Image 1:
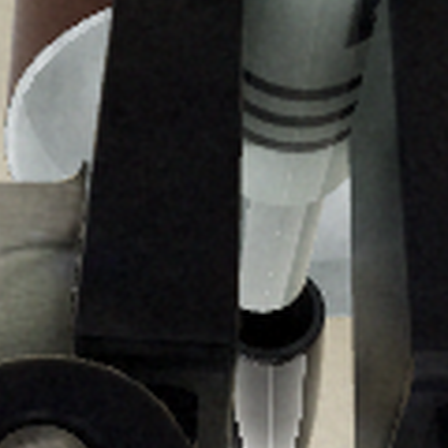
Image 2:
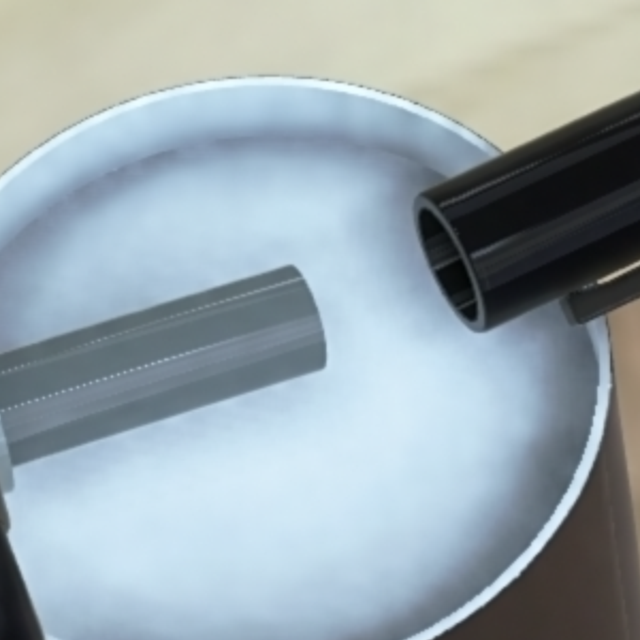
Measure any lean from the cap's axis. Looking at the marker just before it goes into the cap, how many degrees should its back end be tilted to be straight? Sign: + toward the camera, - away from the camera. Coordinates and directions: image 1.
-7°
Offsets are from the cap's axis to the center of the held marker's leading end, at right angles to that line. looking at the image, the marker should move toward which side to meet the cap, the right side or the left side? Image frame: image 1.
the right side
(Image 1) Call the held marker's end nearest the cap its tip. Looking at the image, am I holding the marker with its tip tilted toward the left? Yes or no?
Yes
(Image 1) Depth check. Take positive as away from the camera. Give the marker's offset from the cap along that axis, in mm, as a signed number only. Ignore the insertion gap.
-3
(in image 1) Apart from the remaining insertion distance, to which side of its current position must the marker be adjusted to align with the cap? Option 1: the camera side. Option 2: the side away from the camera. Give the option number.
2
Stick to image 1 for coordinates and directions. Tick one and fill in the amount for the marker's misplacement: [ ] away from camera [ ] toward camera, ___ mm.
Toward camera, 3 mm
